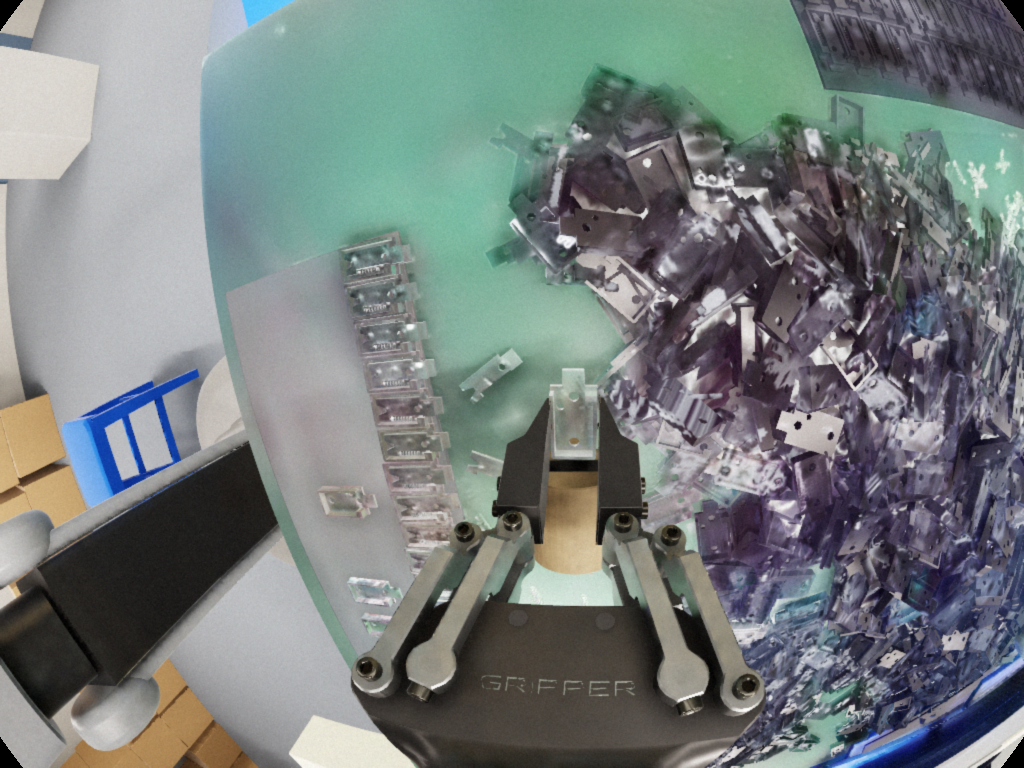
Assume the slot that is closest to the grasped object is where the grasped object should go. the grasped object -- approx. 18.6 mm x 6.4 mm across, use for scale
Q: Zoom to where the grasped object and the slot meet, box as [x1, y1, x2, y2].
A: [490, 320, 660, 490]
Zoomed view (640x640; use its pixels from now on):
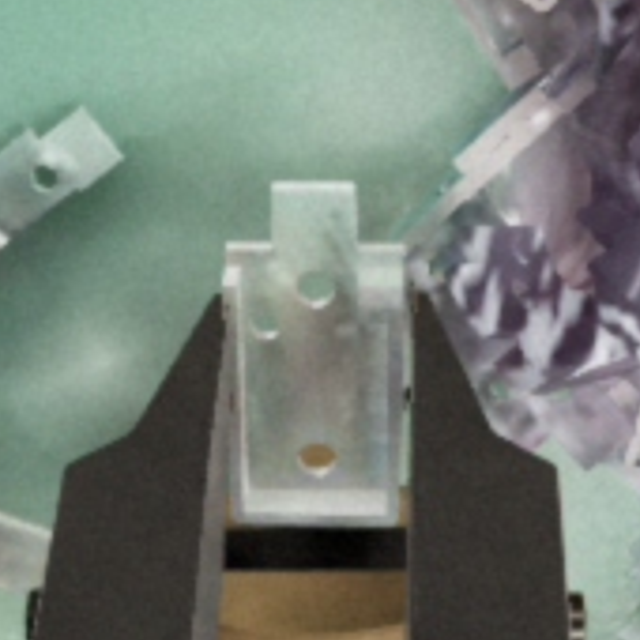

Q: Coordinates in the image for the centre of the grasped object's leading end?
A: (316,509)

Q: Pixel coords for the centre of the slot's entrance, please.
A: (319,548)

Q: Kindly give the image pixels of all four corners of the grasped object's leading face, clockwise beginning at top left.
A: (235,491), (399,494), (399,526), (230,523)

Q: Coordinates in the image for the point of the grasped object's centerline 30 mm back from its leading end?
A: (313,265)

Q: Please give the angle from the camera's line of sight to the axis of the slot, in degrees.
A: 65°

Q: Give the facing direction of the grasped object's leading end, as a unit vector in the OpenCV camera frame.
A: [0.08, 0.91, 0.41]

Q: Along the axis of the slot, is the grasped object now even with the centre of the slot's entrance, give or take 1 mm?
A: No

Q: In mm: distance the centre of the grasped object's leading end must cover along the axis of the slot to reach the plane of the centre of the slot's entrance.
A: 4.5 mm

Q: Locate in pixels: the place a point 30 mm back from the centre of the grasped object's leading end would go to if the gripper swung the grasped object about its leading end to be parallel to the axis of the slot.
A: (307,247)

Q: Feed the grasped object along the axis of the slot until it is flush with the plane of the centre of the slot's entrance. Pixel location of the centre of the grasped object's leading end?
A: (317,546)

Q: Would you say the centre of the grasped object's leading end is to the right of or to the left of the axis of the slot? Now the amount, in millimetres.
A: Left, 0.2 mm

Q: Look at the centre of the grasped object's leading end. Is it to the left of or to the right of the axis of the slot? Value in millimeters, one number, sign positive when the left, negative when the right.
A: 0.2

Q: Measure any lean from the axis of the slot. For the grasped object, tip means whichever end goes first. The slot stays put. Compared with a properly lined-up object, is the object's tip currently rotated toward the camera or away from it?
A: The tip is rotated 10° away from the camera.

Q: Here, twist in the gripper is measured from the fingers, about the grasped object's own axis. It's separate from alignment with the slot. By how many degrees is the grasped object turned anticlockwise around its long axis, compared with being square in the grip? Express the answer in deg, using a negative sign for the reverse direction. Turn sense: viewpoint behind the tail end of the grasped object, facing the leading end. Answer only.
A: -2

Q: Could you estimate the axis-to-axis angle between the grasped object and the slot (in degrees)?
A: 10°

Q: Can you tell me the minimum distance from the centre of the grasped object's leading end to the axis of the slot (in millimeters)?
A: 0.7 mm
